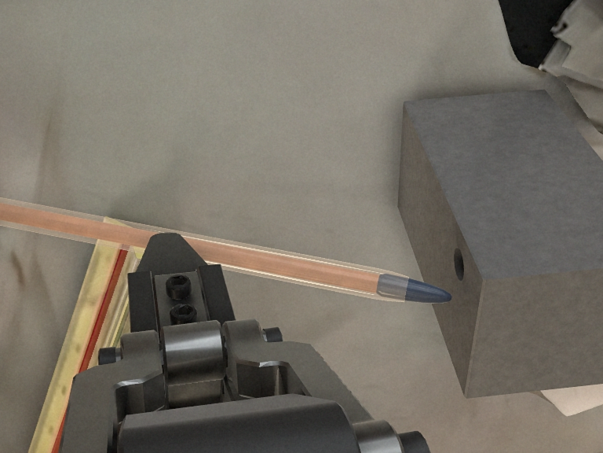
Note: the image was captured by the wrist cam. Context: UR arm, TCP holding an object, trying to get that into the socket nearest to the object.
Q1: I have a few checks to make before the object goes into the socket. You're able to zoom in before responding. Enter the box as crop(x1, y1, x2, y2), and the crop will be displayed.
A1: crop(300, 220, 480, 400)
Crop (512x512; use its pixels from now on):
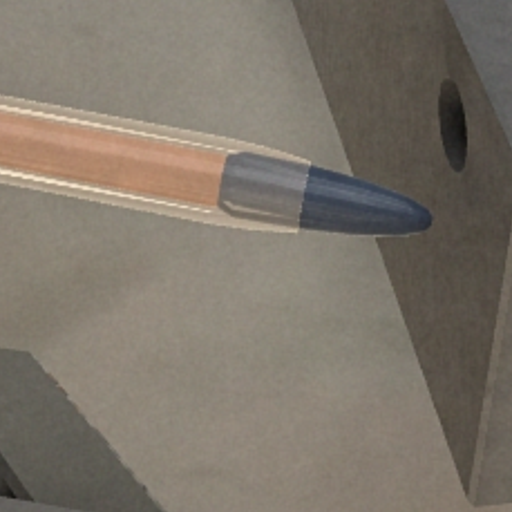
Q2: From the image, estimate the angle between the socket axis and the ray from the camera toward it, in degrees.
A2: 75°
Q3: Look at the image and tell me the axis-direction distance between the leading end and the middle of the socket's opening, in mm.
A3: 3.4 mm
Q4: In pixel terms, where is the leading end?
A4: (432, 221)
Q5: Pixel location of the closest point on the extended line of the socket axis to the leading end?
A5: (414, 128)
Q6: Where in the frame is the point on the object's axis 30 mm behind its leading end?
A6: (95, 157)
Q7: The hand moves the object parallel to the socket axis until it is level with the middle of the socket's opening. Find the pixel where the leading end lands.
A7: (470, 217)
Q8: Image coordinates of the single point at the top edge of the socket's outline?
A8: (446, 76)
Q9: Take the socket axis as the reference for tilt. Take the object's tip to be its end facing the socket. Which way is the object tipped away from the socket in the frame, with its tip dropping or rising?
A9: dropping
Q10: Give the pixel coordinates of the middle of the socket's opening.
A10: (452, 124)
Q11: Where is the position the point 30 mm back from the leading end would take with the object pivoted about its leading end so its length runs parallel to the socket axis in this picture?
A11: (89, 255)
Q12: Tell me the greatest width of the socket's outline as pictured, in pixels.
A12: 97 px
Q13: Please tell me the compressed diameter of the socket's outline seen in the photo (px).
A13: 26 px
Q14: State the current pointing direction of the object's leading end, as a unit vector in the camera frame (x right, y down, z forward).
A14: [0.97, 0.17, -0.19]
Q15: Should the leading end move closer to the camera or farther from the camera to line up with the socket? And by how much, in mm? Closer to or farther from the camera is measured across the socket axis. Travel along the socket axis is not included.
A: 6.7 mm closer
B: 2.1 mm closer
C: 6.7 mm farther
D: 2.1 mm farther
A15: D
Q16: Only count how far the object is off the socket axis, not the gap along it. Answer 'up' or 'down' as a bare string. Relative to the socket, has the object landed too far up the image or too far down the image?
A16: down
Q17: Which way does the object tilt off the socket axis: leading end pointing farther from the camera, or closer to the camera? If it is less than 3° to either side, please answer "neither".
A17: Closer
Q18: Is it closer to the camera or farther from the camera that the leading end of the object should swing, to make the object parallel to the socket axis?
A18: Farther
